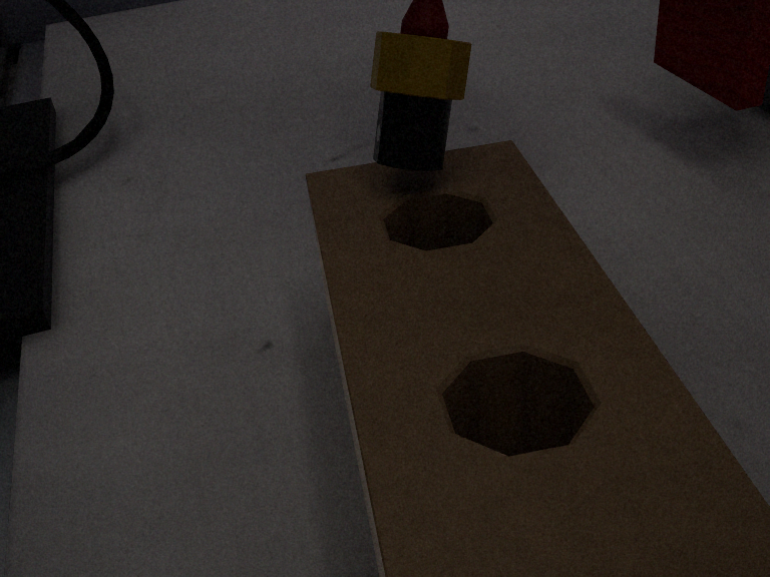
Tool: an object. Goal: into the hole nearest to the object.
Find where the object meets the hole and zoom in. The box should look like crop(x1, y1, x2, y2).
crop(310, 0, 670, 360)
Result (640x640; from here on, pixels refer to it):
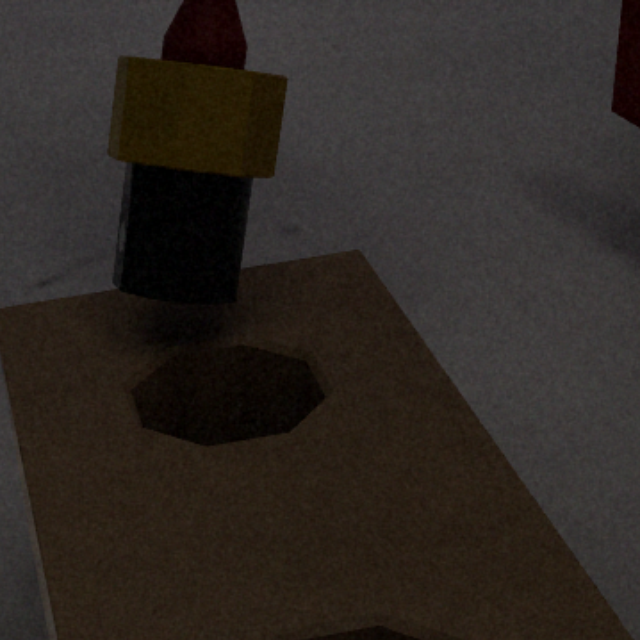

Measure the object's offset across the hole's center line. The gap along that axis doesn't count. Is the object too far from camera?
Yes

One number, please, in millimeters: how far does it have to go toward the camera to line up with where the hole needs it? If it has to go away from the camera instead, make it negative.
+15 mm

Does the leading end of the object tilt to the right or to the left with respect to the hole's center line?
left

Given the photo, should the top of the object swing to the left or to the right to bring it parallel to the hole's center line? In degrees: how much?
12° left

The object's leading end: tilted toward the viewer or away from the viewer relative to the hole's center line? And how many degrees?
19° toward

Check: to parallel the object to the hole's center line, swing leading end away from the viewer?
yes

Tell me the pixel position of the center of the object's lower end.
(173, 294)

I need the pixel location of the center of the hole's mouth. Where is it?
(226, 387)

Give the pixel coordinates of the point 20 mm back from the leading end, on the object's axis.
(192, 144)

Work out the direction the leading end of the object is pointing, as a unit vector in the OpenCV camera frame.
[-0.12, 0.95, 0.28]

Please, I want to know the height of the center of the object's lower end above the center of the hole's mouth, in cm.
0.6

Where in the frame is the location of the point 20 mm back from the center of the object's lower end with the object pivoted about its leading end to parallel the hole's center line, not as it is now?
(161, 154)

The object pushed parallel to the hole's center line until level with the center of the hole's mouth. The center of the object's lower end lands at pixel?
(177, 335)
